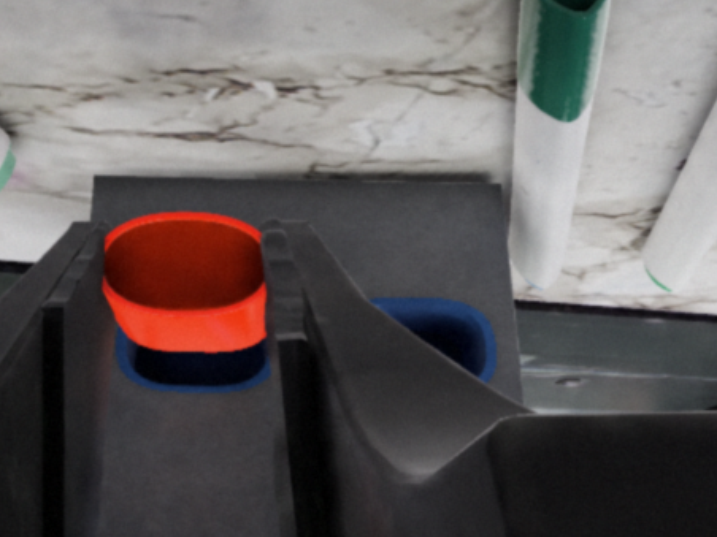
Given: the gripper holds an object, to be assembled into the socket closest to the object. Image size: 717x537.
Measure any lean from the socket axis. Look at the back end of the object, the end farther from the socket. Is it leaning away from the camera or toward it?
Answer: Toward it

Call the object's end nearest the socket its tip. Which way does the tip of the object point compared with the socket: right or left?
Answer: Right
